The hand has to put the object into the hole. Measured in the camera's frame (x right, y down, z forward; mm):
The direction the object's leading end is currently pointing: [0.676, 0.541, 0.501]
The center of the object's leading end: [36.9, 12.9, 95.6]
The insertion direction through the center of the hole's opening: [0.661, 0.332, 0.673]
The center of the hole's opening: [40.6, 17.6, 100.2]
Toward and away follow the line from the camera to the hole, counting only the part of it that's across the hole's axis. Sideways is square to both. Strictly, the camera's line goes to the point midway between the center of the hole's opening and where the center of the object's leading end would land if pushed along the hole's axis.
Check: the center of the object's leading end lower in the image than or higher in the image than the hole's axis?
Higher
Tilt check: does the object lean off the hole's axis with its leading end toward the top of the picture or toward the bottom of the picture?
Down
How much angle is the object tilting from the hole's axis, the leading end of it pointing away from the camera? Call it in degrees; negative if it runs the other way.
-13
